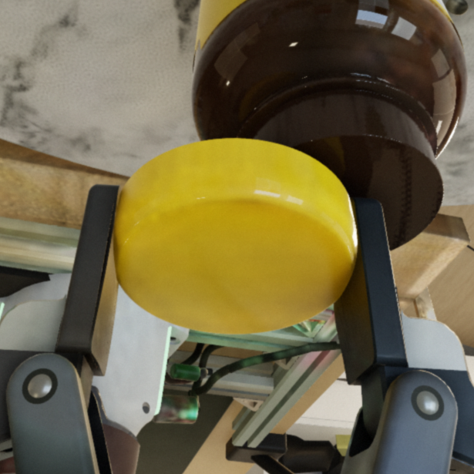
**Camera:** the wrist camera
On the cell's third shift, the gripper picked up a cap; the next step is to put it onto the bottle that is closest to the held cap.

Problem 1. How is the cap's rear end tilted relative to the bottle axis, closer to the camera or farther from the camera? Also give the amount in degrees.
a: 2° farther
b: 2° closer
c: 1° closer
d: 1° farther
b
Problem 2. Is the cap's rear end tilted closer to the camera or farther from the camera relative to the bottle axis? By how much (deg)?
closer, 2°
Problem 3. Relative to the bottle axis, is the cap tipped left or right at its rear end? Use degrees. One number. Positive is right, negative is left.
1
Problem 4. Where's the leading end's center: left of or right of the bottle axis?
left
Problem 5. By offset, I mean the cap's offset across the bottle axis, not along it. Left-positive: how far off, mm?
26.0 mm
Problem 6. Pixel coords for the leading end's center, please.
(233, 225)
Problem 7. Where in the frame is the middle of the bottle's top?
(339, 208)
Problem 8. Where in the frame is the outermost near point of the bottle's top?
(343, 134)
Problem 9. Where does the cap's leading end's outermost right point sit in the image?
(352, 217)
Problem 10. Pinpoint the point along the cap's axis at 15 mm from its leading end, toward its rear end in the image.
(233, 278)
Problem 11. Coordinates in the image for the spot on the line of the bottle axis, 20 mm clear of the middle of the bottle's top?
(350, 278)
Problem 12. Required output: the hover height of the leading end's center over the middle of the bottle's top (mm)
5.9 mm
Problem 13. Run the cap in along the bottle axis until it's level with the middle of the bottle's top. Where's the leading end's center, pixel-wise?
(234, 206)
